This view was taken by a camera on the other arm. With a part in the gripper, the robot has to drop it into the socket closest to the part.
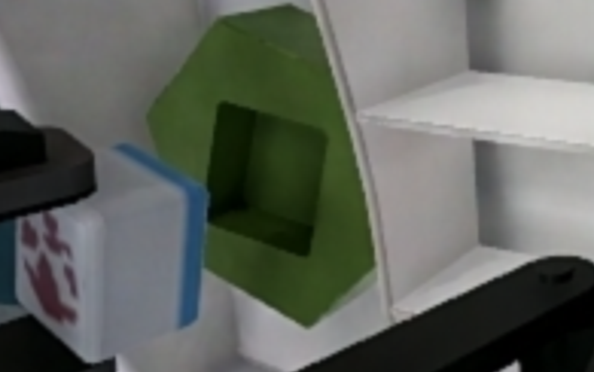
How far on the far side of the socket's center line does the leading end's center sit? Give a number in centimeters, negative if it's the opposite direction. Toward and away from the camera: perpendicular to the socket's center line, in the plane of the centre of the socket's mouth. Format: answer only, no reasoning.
-0.3
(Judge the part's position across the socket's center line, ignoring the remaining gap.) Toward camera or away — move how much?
3 mm away from the camera.
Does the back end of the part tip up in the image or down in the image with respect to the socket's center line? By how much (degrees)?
up, 7°
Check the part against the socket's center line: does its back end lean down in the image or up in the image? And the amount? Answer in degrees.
up, 7°
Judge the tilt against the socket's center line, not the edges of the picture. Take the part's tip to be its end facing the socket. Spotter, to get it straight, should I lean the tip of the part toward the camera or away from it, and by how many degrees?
Away from the camera, 10°
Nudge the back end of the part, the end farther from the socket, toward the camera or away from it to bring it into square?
Toward the camera
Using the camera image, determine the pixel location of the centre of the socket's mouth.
(261, 178)
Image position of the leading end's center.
(165, 228)
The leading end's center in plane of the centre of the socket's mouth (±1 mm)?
no
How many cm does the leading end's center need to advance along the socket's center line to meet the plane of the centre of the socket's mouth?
2.5 cm
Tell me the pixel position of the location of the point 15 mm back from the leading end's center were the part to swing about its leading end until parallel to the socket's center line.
(85, 262)
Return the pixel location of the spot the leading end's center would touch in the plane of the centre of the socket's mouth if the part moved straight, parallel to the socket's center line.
(272, 183)
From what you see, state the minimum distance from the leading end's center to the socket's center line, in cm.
0.3 cm
